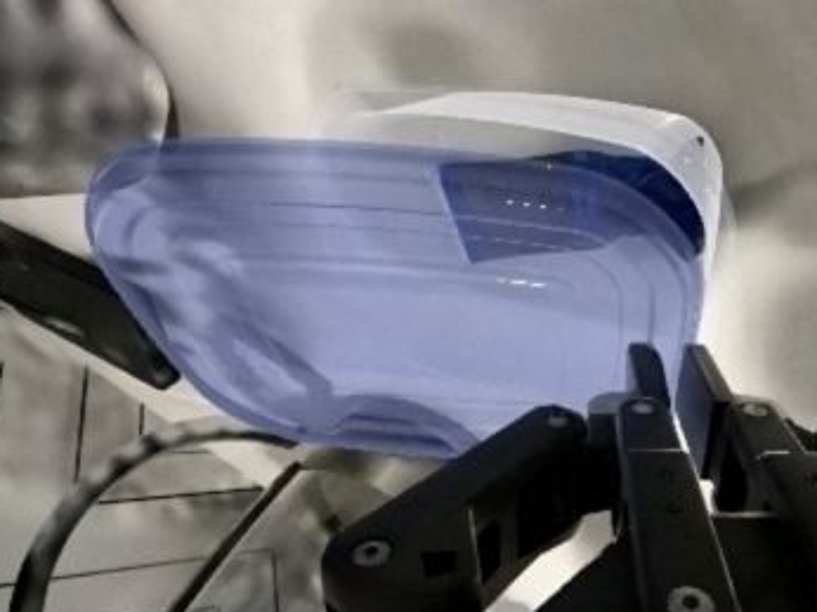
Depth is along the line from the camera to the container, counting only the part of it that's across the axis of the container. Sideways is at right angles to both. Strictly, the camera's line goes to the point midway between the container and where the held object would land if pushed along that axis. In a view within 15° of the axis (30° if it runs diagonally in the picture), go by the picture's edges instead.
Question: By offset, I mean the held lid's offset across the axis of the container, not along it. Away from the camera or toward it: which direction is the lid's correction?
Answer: Toward the camera.
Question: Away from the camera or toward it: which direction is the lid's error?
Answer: Away from the camera.
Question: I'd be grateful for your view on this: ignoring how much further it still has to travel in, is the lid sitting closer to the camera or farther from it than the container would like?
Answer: farther
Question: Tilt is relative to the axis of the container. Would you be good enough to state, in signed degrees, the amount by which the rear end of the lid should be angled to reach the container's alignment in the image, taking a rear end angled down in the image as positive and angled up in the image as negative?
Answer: -21°
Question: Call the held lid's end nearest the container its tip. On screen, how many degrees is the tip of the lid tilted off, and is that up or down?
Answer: 21°, up
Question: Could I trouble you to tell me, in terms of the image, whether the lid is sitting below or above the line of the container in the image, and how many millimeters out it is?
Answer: Above, 4.8 mm
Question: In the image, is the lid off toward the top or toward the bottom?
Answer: Top
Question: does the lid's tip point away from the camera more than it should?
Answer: yes
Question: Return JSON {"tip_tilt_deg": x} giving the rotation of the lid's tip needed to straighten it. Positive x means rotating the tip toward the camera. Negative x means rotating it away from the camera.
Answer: {"tip_tilt_deg": 5}
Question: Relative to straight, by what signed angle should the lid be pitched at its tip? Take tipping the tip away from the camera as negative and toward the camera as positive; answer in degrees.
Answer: +5°
